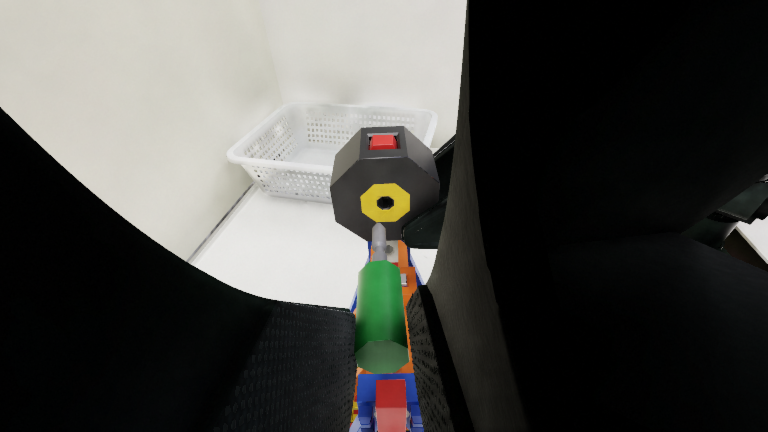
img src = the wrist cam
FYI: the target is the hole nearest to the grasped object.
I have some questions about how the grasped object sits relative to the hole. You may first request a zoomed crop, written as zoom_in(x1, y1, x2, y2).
zoom_in(350, 160, 470, 280)
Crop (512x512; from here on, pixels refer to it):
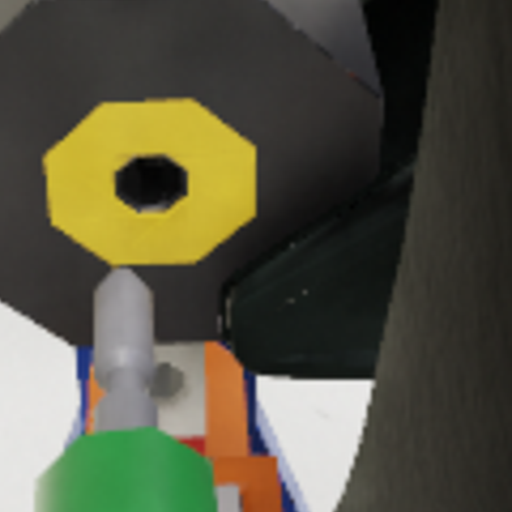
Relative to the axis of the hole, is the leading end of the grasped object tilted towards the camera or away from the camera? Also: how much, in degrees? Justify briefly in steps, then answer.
If it were straight, the grasped object would be seen about 42° from end-on
It's seen about 34° from end-on
Its tail end leans 42 - 34 = 8° towards the camera, so its leading end points away from the camera
=> Away, 8°
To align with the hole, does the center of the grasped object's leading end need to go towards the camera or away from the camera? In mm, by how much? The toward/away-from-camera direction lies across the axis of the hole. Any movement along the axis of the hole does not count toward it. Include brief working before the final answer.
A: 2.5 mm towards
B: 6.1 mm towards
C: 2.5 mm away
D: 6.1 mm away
Leading end at (122,278), hole at (151,185)
Gap along the axis ≈ 7.7 mm
Pushed straight in, it lands at (121,230)
Its miss has a component of 44.0 px away from the camera
Scale that way ≈ 7.16 px/mm
Offset = 44.0 / 7.16 = 6.1 mm
=> B
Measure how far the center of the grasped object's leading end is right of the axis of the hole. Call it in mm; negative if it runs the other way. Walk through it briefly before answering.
Leading end at (122,278), hole at (151,185)
Gap along the axis ≈ 7.7 mm
Pushed straight in, it lands at (121,230)
Its miss has a component of 31.9 px left
Scale that way ≈ 9.3 px/mm
Offset = 31.9 / 9.3 = 3.4 mm
=> -3.4
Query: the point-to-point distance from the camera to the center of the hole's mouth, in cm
15.4 cm
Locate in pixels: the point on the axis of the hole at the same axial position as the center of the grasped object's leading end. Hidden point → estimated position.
(153,232)
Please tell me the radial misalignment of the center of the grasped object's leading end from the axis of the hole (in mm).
7.0 mm
